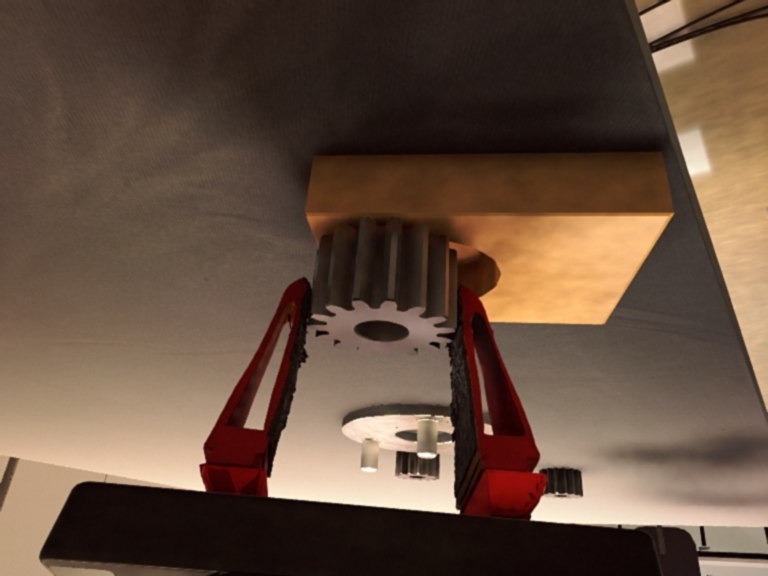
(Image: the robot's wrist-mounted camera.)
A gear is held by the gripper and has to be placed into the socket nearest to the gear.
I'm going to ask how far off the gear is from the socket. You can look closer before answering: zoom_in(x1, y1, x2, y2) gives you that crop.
zoom_in(150, 110, 580, 540)
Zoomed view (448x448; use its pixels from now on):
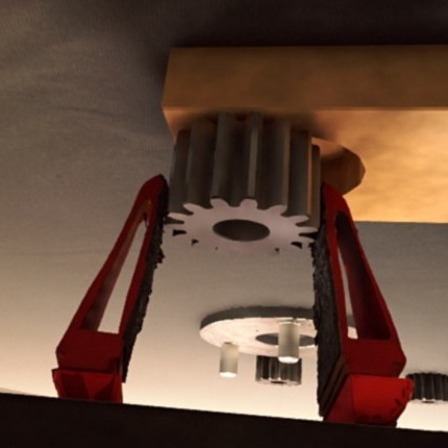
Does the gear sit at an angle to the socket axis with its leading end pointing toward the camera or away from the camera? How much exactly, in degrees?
0°
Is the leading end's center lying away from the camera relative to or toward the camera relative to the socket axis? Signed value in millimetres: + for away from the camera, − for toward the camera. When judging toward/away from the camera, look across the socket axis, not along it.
-13.6
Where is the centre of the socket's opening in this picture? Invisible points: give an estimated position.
(293, 173)
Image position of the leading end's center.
(246, 150)
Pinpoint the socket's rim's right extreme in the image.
(364, 176)
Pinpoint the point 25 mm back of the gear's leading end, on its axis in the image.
(241, 229)
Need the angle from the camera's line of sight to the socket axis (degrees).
62°
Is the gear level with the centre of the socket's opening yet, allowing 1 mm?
yes
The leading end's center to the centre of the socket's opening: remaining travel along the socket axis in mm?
0.6 mm
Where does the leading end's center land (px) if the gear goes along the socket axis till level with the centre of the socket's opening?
(247, 148)
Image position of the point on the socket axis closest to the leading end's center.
(293, 174)
